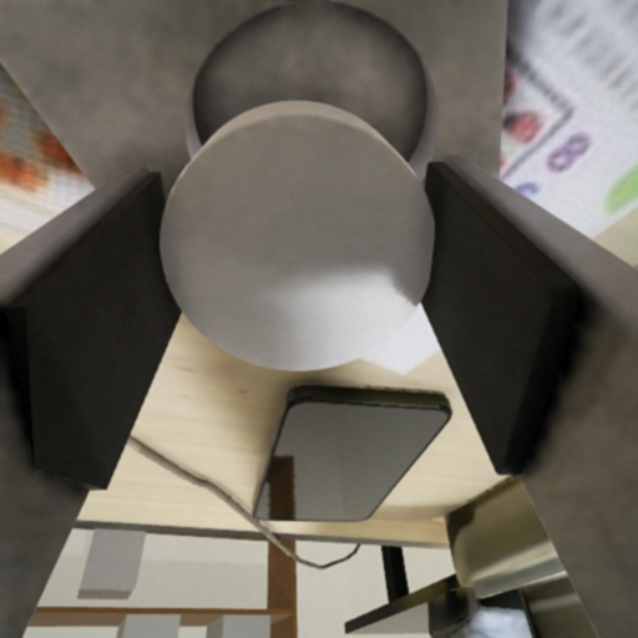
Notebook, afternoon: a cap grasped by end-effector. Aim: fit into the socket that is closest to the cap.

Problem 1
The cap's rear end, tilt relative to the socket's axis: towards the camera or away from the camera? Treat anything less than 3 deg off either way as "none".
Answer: Towards
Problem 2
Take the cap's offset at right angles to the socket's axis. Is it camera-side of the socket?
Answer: No.
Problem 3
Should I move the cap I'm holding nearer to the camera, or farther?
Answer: I should move it nearer.
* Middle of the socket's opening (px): (313, 147)
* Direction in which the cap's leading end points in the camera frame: [-0.05, -0.53, 0.85]
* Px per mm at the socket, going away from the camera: 4.3
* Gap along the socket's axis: 10.4 mm
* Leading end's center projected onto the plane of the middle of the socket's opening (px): (297, 201)
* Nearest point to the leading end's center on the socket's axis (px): (316, 173)
